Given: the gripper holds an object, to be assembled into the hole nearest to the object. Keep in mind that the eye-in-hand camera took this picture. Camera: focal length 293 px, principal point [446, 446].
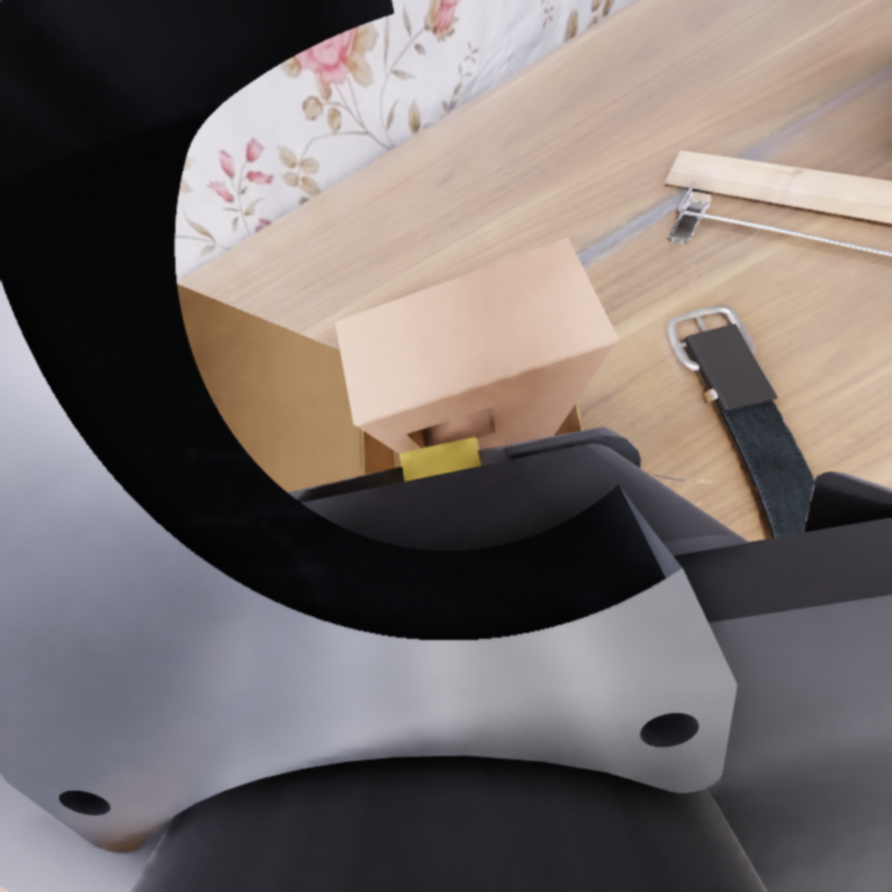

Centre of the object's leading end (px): [442, 451]
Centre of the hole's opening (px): [455, 433]
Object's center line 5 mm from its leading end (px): [444, 462]
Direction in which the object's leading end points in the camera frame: [-0.19, -0.96, 0.21]
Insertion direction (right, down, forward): [-0.25, -0.93, 0.27]
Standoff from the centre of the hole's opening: 5 mm
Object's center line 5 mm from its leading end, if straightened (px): [445, 462]
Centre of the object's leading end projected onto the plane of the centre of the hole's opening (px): [439, 441]

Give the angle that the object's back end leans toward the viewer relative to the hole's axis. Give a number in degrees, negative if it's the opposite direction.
-4

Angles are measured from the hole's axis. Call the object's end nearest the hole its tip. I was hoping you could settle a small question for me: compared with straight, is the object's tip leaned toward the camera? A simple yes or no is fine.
Yes

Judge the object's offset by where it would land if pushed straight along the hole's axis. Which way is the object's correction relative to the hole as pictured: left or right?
Right

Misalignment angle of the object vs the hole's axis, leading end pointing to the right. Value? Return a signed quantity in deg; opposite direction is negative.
4

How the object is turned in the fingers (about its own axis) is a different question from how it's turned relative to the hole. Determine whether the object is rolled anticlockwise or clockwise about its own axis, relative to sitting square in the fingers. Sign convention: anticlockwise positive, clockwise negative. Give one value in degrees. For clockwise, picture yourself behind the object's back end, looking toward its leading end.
0

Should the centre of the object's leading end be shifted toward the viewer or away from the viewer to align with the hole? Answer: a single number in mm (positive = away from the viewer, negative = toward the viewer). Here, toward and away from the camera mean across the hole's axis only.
-4

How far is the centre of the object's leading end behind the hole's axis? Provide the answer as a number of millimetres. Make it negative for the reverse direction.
4
